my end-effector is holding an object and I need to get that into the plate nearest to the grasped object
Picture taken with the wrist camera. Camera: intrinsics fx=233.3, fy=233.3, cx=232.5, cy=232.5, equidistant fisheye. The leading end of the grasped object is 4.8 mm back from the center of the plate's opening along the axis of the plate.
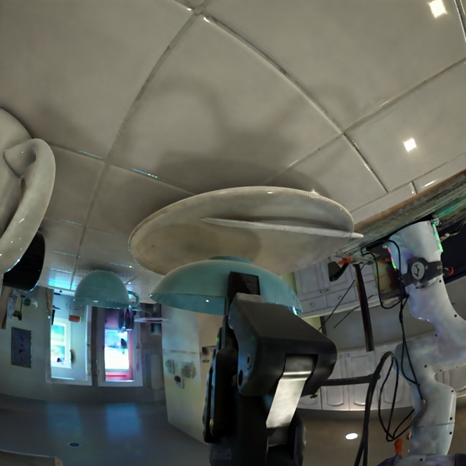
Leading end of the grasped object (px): (229,264)
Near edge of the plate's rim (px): (242,193)
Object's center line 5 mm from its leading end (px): (229,268)
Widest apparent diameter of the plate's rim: 219 px
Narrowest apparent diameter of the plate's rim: 86 px
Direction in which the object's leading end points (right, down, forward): [0.09, -0.90, 0.42]
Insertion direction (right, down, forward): [-0.08, -0.90, 0.43]
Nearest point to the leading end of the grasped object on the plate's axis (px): (243,260)
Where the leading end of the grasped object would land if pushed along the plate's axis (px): (229,259)
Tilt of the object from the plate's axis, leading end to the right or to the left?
Right
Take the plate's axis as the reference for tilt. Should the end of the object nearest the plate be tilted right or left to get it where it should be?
left
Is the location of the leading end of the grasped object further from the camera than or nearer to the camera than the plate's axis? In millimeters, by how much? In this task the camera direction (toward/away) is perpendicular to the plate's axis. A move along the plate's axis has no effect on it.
Can't tell exactly from this view: somewhere between 5.0 mm further and 17.0 mm further. A closer look or another angle would help.
